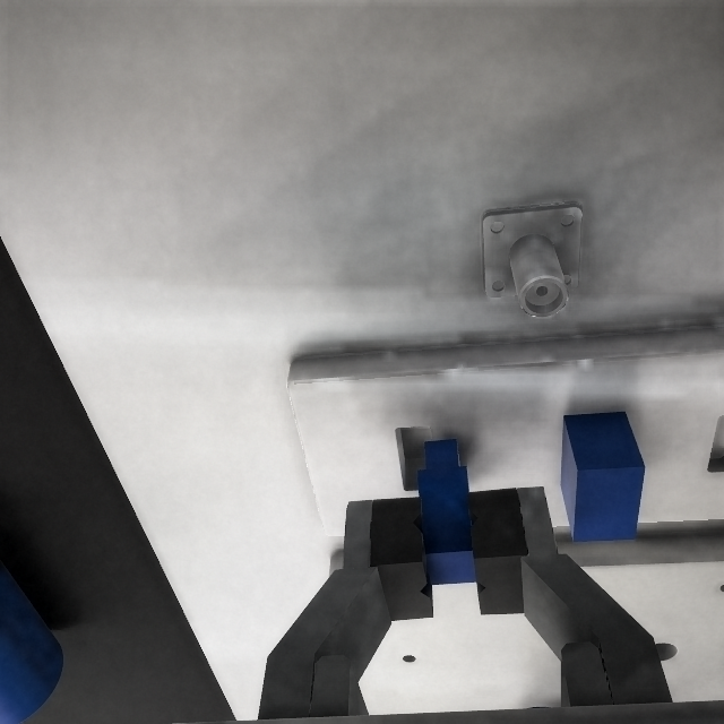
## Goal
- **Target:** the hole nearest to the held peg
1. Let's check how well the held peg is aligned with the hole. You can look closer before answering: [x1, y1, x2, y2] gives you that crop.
[350, 370, 550, 570]
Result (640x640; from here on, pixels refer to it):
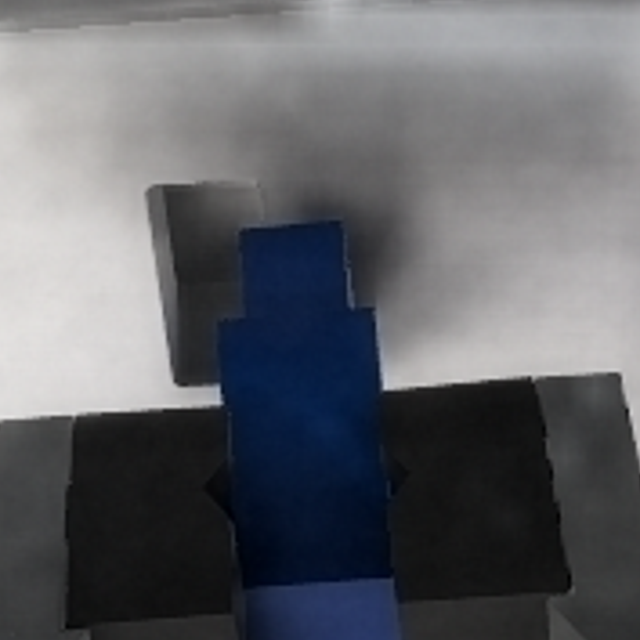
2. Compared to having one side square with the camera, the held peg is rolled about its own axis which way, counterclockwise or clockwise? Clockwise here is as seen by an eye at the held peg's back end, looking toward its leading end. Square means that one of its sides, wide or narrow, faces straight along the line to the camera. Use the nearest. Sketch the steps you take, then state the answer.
Across its leading end, its midline runs from (255,326) to (354,317)
Square to the camera, that would run from (255,324) to (355,319)
So it's rolled about 3° counterclockwise
Final answer: Counterclockwise
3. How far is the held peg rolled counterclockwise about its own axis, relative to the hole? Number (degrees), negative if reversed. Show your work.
Across its leading end, its midline runs from (255,326) to (354,317)
Matched to the hole, that would run from (255,325) to (355,318)
So it's rolled about 2° counterclockwise
Final answer: 2
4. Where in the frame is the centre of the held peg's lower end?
(305,322)
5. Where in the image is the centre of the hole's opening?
(215,288)
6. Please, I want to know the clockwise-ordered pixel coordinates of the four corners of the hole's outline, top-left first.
(144,187), (258,179), (281,382), (175,388)
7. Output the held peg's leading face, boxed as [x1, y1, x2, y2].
[239, 219, 366, 416]
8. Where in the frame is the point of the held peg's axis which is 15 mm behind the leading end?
(316,497)
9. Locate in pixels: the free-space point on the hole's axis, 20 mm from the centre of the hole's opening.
(217,519)
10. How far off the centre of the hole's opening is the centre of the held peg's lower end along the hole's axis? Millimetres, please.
2.7 mm
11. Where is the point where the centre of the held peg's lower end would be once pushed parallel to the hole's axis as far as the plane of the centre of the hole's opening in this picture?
(303,293)
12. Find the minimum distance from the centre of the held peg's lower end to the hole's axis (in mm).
6.1
